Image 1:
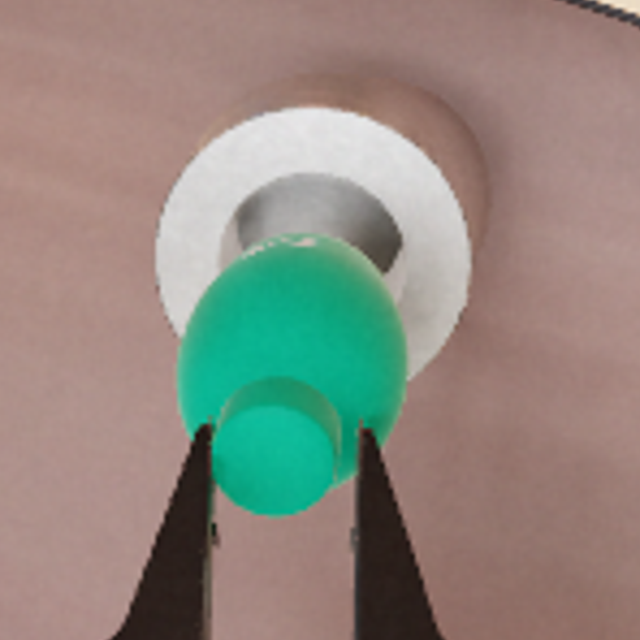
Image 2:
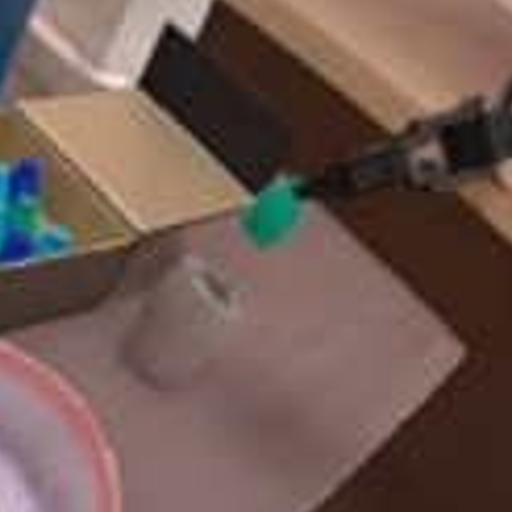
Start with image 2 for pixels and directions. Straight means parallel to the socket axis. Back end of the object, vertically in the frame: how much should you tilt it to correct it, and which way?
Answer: 2.2°, up
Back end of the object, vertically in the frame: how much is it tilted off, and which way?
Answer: 2.2°, down
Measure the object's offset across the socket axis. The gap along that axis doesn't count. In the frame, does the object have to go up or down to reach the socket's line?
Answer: It has to go down in the frame.
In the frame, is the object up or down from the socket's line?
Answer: It's up from the line in the frame.
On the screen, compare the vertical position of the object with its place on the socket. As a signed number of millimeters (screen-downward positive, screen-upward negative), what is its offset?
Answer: -5 mm
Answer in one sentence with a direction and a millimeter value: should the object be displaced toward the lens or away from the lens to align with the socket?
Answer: It should be displaced 1 mm toward the lens.
